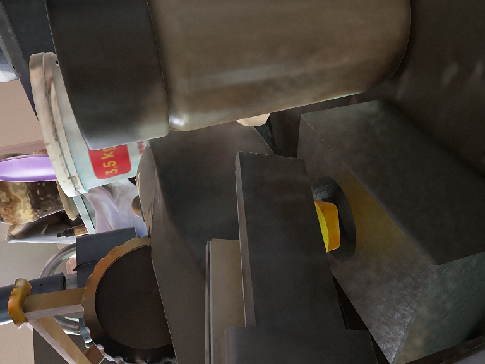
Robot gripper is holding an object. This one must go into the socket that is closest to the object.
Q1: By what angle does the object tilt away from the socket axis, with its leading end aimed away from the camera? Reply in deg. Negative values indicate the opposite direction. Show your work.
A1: If it were straight, the object would be seen about 66° from end-on
It's seen about 55° from end-on
Its back end leans 66 - 55 = 11° towards the camera, so its leading end points away from the camera
So: 11

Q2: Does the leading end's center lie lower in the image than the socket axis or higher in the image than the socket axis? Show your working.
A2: Leading end at x=325, y=222, socket at x=331, y=218
Gap along the axis ≈ 2.5 mm
Pushed straight in, it lands at x=332, y=220
Its miss has a component of 2.2 px down in the image
Scale that way ≈ 3.04 px/mm
Offset = 2.2 / 3.04 = 0.7 mm
So: lower
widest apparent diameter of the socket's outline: 90 px
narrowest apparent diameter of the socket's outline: 38 px
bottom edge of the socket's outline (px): x=344, y=262
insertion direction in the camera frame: [0.95, -0.21, 0.24]
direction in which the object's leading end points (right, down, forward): [0.88, -0.18, 0.43]
